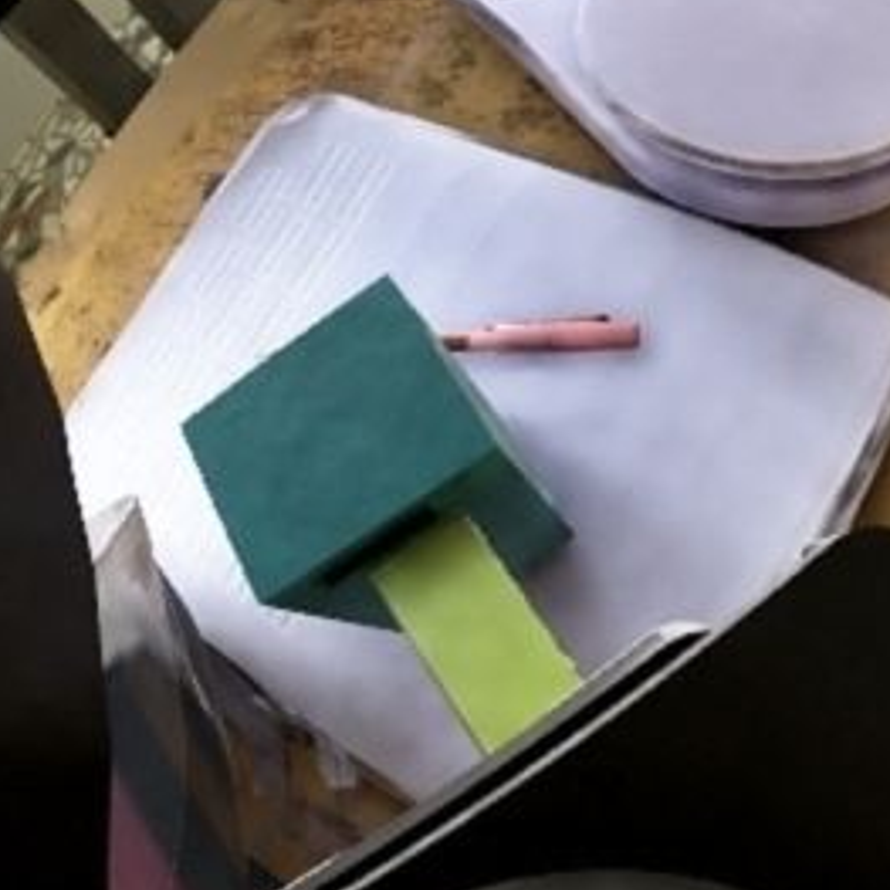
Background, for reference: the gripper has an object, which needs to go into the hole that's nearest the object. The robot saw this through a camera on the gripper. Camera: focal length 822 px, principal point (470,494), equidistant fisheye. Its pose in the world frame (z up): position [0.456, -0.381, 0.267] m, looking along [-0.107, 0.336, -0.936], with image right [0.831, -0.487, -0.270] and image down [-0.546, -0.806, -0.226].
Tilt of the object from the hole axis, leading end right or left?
Left
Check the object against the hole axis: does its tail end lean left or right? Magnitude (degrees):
Right, 3 degrees
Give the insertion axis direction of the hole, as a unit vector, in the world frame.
[0.00, 1.00, 0.00]
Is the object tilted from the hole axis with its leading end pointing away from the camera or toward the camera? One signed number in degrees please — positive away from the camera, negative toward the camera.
6
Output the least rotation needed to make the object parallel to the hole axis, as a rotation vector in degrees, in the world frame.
[5, 0, -5]
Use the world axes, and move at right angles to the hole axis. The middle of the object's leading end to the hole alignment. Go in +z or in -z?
+z
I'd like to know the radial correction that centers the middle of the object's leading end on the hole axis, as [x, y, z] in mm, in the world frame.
[-7.4, 0.0, 6.1]
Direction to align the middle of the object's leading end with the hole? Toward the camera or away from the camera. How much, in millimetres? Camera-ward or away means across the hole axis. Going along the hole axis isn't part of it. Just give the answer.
Toward, 4.2 mm
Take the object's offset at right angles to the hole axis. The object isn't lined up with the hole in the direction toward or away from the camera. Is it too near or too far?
Too far
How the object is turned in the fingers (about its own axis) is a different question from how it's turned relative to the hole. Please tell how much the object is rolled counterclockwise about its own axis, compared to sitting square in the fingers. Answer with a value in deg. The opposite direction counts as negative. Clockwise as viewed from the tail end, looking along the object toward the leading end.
-1
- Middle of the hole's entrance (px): (375,549)
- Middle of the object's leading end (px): (417,544)
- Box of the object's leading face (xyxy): [368, 506, 465, 580]
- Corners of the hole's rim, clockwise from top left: (308,583), (426,504), (442,514), (329,589)
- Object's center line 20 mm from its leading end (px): (464,615)
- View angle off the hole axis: 70 degrees
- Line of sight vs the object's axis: 66 degrees
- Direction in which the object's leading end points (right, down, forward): [-0.53, -0.74, 0.43]
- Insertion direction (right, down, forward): [-0.49, -0.81, 0.34]
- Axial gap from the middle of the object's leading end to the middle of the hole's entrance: 2.2 mm
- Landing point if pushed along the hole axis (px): (412,535)
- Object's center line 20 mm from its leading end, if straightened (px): (460,620)
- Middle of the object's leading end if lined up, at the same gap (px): (380,557)
